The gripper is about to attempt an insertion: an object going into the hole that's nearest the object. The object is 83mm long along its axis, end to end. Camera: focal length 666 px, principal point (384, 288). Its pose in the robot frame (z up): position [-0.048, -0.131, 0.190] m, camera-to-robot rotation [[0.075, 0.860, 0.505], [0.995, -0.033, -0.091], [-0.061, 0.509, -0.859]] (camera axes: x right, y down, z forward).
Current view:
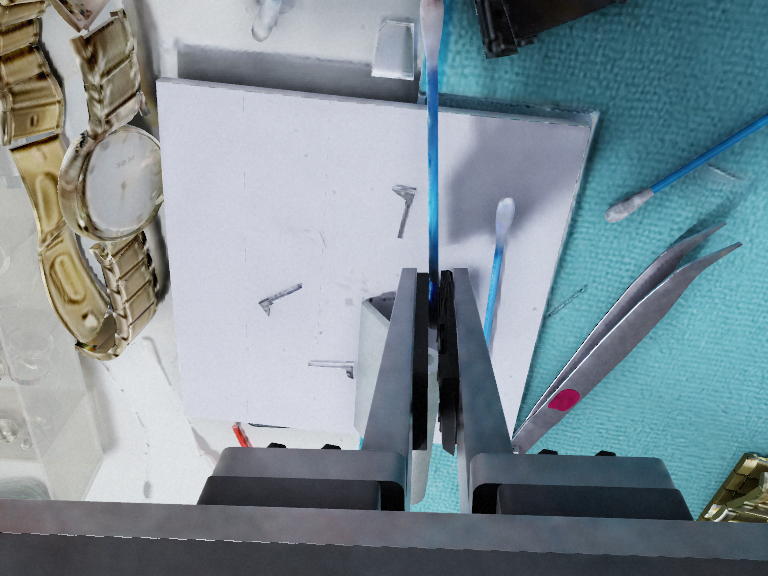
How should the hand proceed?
Swing the object's back end 6.4° right and 2.2° to the near side, pivoting on its leading end. Move the object 2 mm left and 1 mm to the far side. Then slide it straight in.
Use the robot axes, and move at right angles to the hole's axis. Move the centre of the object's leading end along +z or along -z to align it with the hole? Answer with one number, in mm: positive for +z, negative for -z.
-2
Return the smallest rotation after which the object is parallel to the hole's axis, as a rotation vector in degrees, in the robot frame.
[0, 3, -6]
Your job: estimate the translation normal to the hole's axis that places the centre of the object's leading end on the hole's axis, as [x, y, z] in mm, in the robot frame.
[-0.3, -1.9, -1.6]
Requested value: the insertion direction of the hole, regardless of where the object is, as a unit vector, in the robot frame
[0.99, -0.14, 0.00]
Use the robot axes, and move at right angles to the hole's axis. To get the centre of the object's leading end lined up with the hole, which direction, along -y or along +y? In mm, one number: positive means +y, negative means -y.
-2
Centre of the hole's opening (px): (423, 358)
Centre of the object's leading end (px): (434, 328)
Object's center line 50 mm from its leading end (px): (433, 143)
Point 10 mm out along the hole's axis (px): (426, 329)
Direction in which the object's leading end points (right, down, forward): [0.04, 0.88, 0.47]
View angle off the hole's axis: 53.5°
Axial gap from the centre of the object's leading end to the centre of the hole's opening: 11 mm
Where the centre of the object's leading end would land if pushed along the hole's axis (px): (429, 363)
